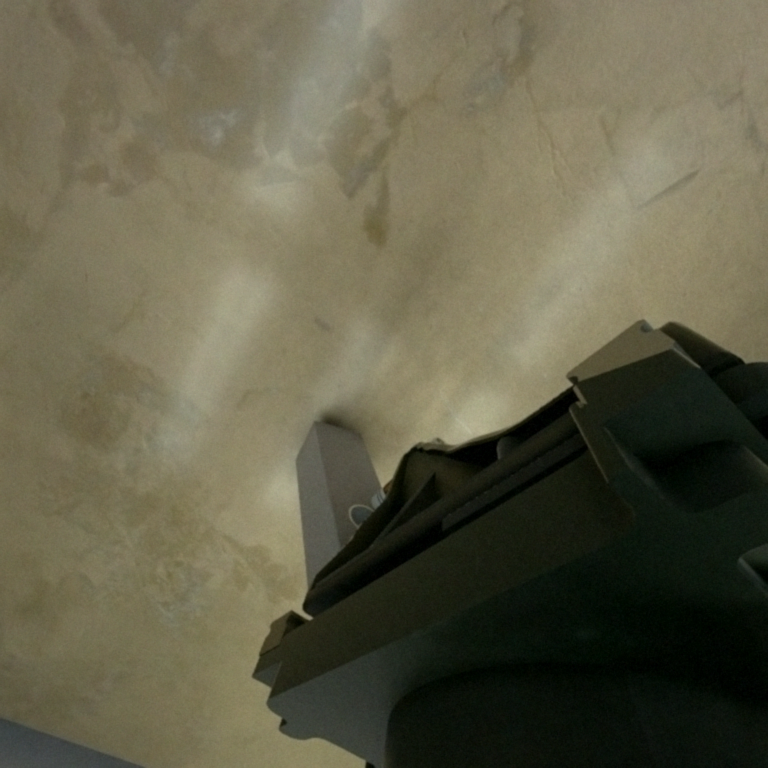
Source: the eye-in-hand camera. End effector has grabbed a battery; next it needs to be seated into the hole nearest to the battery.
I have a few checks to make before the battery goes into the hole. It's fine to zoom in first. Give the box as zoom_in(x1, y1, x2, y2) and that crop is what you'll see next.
zoom_in(310, 470, 410, 570)
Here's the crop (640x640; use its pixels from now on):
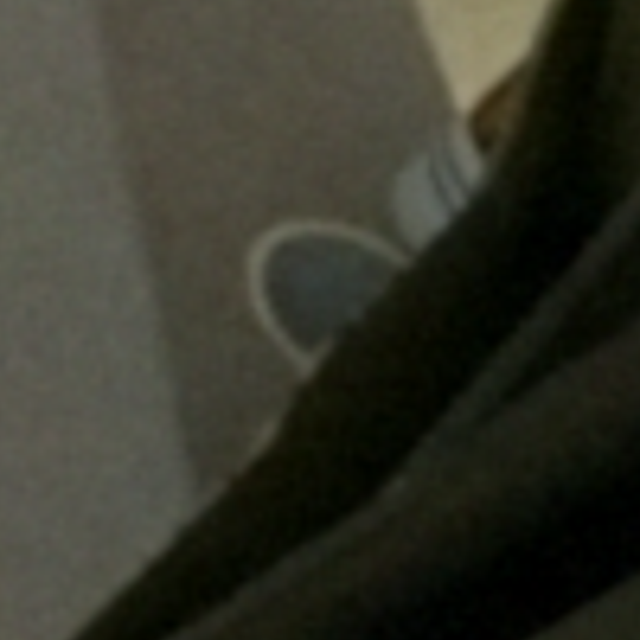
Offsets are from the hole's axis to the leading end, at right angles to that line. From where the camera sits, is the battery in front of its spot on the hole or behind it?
behind
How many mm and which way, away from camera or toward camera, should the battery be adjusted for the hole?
6.1 mm toward the camera.
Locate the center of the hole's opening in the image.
[355, 309]
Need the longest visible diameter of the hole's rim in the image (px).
212 px
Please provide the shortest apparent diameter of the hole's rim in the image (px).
131 px
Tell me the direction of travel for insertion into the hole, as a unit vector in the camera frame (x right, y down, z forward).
[-0.45, 0.85, 0.29]
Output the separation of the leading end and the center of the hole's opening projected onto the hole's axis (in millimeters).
4.7 mm
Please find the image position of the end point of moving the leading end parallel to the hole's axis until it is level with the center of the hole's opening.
[414, 285]
